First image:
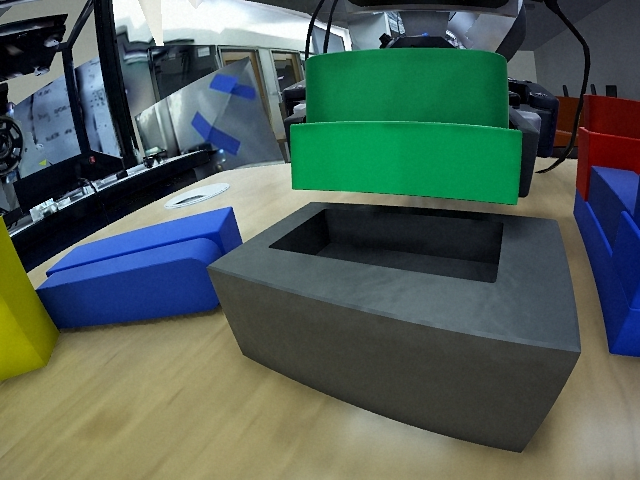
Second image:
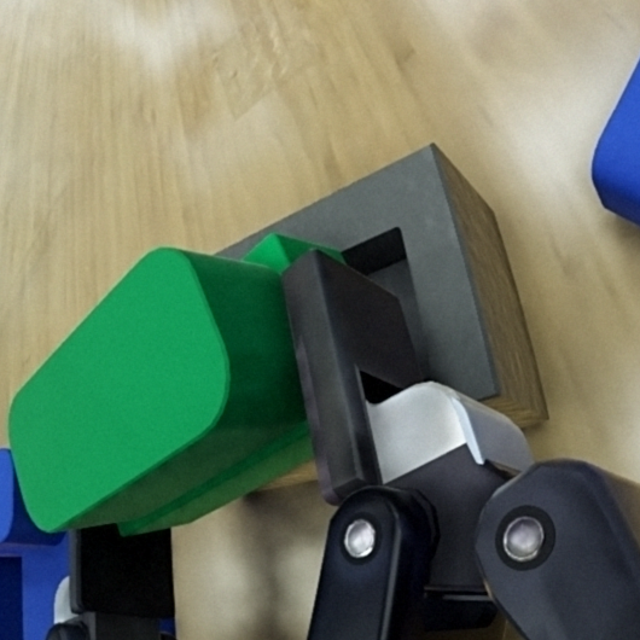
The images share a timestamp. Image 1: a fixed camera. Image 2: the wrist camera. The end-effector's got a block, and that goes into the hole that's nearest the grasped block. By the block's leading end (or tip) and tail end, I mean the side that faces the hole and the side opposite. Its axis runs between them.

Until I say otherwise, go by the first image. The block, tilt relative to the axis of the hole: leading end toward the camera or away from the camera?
toward
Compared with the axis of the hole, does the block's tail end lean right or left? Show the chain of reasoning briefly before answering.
Leading end at (405, 187)
30 mm back along its center line: (406, 90)
If it were straight, that would be at (394, 89)
The difference has a component of 12.6 px right
At about 3.35 px/mm, that's 12.6 / 3.35 = 3.8 mm
Its tail end leans asin(3.8 / 30) = 7° that way, so its leading end points left
=> right
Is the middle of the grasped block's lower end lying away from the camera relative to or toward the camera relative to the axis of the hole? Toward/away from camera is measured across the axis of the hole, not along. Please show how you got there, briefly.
The first image: leading end at (405, 187), hole at (386, 235)
The second image: leading end at (255, 402), hole at (285, 346)
Let g be the gap along the axis, d the offset away from the first image's camera, and s the offset to the right in the first image
s ≈ 6.8 mm
In the first image it looks 14.1 mm out along the axis: 0.9 g + 0.43 d - 0.02 s = 14.1
In the second image it looks 1.6 mm out along the axis: 0.64 g - 0.63 d + 0.43 s = 1.6
Solving: g = 10.0 mm, d = 12.2 mm
=> away
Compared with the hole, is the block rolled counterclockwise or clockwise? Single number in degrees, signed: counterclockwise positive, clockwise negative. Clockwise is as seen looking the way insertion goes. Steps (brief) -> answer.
Across its leading end, its midline runs from (311, 183) to (505, 196)
Matched to the hole, that would run from (321, 180) to (508, 199)
So it's rolled about 13° counterclockwise
=> 13
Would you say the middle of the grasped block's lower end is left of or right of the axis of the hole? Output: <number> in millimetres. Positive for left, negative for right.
-6.8
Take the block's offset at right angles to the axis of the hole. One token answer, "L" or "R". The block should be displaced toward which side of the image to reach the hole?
L
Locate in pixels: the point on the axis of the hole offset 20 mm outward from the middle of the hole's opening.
(379, 166)
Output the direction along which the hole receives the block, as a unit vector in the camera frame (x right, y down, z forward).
[0.17, 0.89, 0.41]
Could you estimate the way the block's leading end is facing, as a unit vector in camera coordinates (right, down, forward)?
[0.02, 0.95, 0.30]
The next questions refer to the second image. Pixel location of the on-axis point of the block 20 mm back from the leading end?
(181, 406)
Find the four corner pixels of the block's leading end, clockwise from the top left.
(145, 402), (337, 247), (414, 397), (187, 524)
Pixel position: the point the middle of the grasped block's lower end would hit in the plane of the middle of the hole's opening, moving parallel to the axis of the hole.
(285, 409)
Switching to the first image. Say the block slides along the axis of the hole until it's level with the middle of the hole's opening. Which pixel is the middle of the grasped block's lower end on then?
(408, 217)
